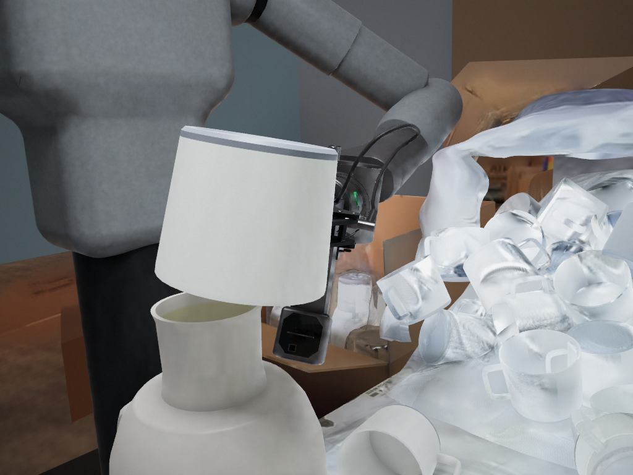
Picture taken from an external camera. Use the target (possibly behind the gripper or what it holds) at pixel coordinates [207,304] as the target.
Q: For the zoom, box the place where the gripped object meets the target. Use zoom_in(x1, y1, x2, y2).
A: zoom_in(80, 70, 370, 360)
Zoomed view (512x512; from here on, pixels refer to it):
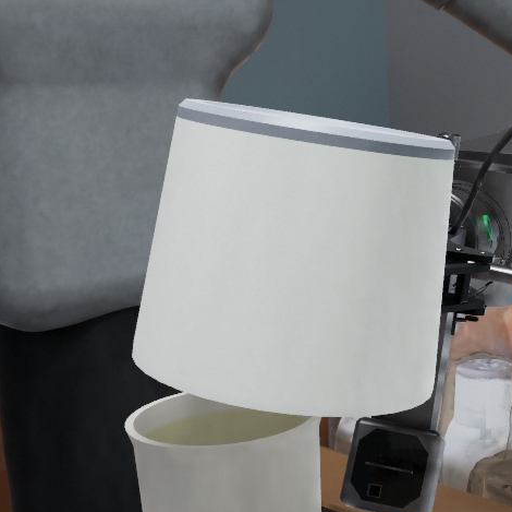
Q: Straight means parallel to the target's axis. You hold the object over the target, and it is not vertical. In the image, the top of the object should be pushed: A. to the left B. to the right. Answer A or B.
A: A
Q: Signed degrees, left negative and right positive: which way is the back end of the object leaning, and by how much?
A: +11.3°
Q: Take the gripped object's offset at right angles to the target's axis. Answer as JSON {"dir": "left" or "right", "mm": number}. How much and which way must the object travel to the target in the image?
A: {"dir": "left", "mm": 19.4}
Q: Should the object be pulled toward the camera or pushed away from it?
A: pushed
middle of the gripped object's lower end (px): (285, 366)
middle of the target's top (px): (225, 413)
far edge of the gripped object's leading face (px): (279, 330)
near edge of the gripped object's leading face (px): (294, 414)
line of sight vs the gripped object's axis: 74.5°
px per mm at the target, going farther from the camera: 1.0
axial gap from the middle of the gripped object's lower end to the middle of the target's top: 16.8 mm
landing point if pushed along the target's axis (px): (289, 419)
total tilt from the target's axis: 11.3°
